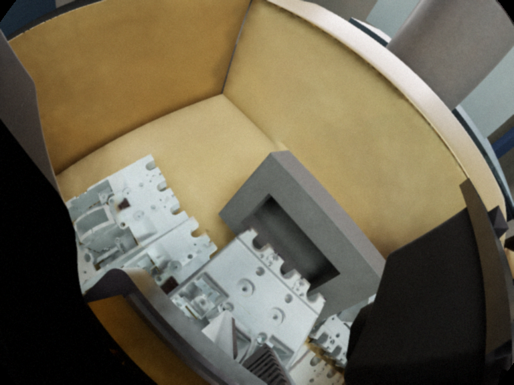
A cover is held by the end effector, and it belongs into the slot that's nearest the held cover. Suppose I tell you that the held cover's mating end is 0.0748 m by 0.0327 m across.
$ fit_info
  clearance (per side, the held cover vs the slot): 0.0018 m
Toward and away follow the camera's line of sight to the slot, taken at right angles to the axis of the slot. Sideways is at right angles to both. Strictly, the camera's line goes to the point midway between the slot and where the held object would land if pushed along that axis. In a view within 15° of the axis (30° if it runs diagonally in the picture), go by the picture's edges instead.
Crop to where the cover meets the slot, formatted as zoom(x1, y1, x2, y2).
zoom(200, 90, 420, 310)
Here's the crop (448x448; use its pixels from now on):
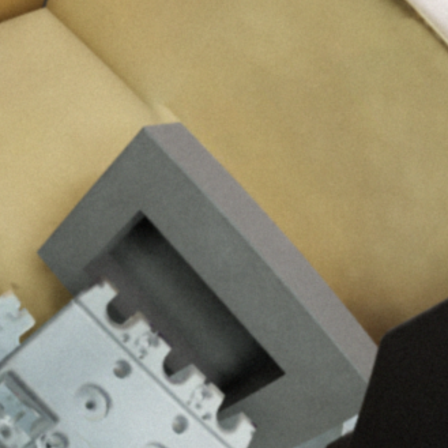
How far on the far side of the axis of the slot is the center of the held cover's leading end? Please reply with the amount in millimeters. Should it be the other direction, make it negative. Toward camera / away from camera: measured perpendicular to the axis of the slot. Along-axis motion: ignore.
13.6
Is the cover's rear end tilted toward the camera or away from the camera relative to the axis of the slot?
Away
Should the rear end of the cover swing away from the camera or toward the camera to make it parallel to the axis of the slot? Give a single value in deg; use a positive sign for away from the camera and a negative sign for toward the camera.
-12
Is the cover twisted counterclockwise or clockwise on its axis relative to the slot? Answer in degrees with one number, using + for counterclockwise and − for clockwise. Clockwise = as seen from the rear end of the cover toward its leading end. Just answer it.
1
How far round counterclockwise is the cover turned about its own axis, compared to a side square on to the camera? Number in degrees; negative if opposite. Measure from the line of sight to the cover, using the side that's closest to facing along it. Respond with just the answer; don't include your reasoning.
-14
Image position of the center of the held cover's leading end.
(155,371)
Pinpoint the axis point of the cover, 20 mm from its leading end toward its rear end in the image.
(125,409)
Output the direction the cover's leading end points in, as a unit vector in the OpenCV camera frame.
[0.54, -0.38, 0.75]
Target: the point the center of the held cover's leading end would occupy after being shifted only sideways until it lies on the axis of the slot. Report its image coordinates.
(165,340)
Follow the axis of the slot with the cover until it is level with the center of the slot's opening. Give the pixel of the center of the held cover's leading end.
(170,351)
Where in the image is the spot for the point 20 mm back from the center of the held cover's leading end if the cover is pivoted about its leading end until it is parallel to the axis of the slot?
(130,403)
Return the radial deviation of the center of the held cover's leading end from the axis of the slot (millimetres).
14.2
